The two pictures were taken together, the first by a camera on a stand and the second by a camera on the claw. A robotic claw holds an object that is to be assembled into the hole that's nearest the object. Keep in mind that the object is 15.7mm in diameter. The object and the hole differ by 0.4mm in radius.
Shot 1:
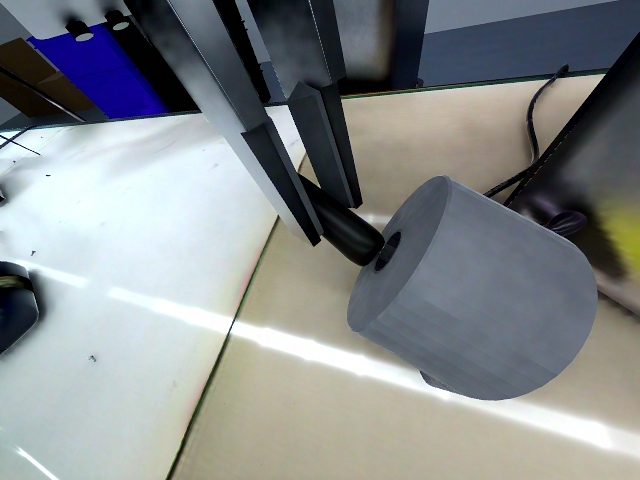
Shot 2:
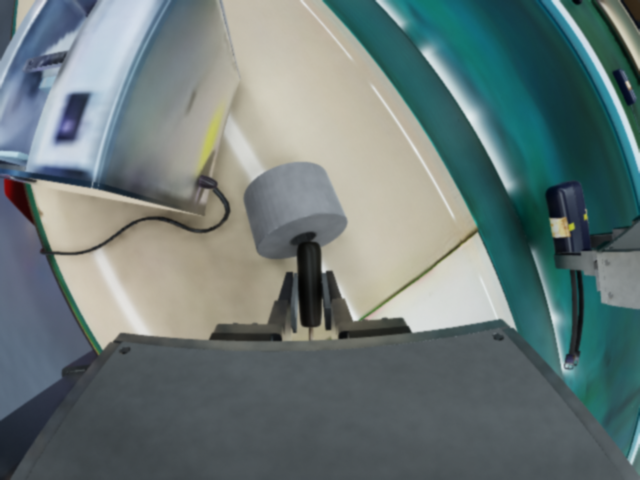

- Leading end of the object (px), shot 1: (375, 255)
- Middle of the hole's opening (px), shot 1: (387, 251)
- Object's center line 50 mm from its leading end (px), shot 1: (288, 184)
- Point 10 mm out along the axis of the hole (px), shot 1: (363, 237)
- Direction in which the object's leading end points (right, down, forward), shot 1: [0.70, 0.62, -0.36]
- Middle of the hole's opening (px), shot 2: (303, 238)
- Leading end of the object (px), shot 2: (308, 242)
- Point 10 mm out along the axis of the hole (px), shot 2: (308, 252)
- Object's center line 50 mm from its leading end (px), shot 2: (310, 321)
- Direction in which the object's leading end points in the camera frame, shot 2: [-0.03, -0.99, 0.16]
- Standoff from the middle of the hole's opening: 2.7 mm
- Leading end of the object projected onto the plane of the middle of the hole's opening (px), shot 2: (307, 238)
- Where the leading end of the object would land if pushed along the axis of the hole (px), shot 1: (382, 259)
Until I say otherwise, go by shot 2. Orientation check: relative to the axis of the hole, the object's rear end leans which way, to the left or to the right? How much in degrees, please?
Left, 18°
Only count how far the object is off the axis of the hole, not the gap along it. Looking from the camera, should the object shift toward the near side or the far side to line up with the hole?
Near side
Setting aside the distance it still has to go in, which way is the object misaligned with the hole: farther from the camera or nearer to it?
Farther
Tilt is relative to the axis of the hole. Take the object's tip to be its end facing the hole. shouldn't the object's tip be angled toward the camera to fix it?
no
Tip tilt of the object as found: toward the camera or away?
As found, the tip is tilted 12° toward the camera.
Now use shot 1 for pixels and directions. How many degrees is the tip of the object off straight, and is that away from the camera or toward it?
19°, toward the camera
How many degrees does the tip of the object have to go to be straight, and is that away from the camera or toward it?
19°, away from the camera
